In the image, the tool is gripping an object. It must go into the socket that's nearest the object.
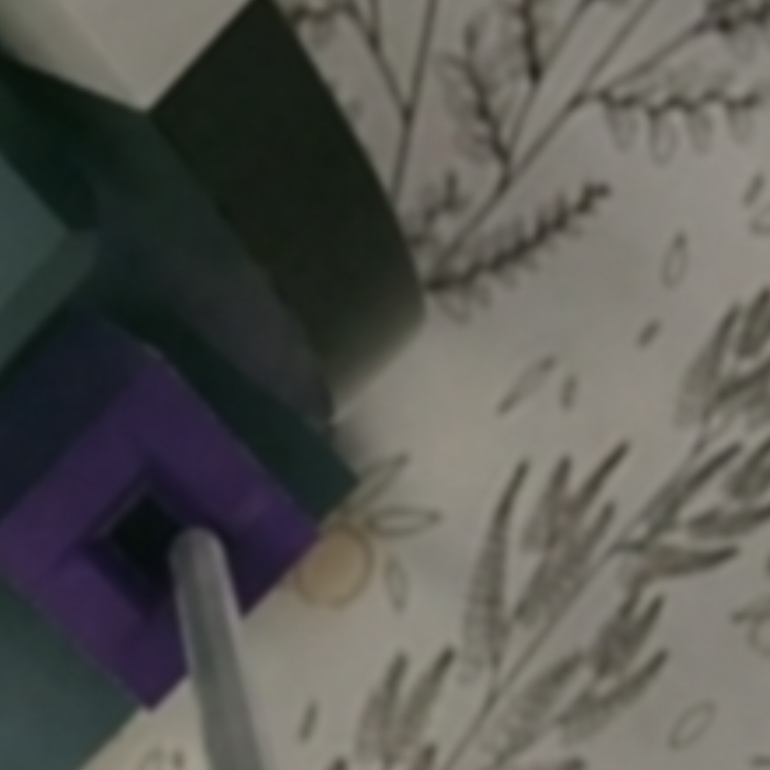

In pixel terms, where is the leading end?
(194, 547)
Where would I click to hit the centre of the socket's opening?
(154, 542)
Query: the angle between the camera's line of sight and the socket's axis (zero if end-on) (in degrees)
19 deg
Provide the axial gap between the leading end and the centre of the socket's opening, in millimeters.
1.8 mm
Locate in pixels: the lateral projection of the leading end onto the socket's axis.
(158, 546)
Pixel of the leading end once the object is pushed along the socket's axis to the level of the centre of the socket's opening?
(190, 543)
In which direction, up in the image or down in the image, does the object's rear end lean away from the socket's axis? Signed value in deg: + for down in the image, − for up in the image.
3
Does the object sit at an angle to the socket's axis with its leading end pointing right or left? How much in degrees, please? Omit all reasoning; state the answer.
Right, 11 deg
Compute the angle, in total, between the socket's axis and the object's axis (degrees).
11 deg
